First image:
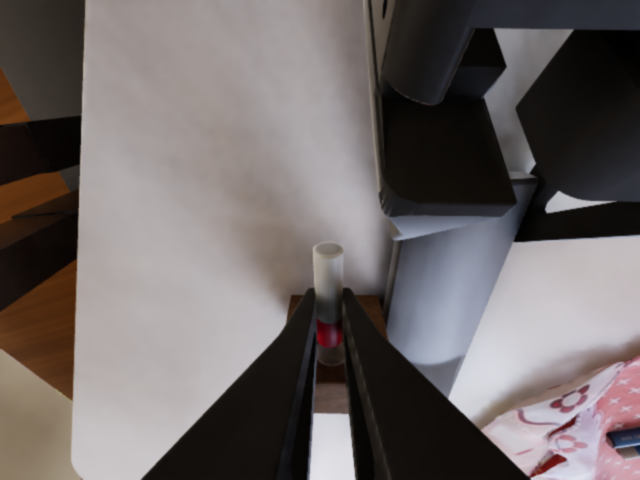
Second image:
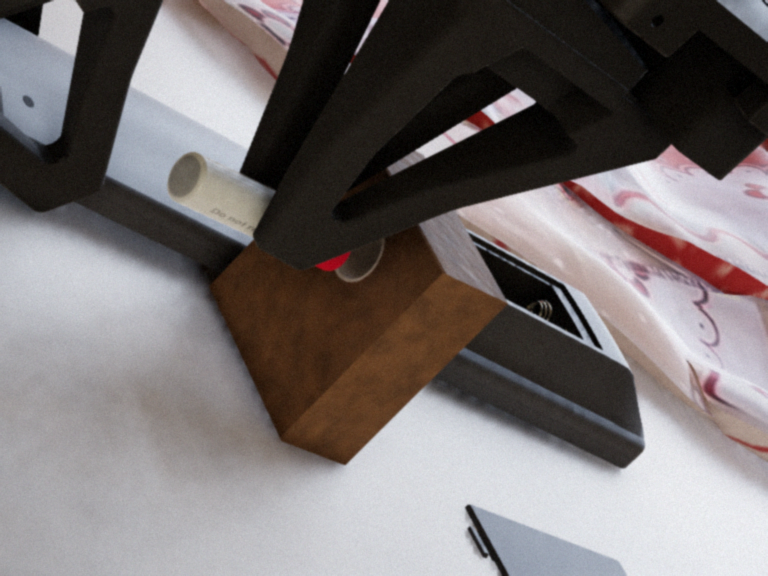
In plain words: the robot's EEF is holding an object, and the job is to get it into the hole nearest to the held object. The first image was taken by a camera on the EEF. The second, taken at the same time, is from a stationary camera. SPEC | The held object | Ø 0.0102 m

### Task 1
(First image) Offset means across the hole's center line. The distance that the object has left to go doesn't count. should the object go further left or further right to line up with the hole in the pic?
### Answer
further right

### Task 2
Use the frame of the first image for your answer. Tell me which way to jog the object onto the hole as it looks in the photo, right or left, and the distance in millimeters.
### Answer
Right, 0.7 millimeters

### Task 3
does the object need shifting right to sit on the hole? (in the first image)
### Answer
yes

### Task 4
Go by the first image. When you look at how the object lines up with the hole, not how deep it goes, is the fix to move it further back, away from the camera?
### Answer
No

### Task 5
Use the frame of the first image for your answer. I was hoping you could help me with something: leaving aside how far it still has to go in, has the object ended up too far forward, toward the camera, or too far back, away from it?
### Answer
back
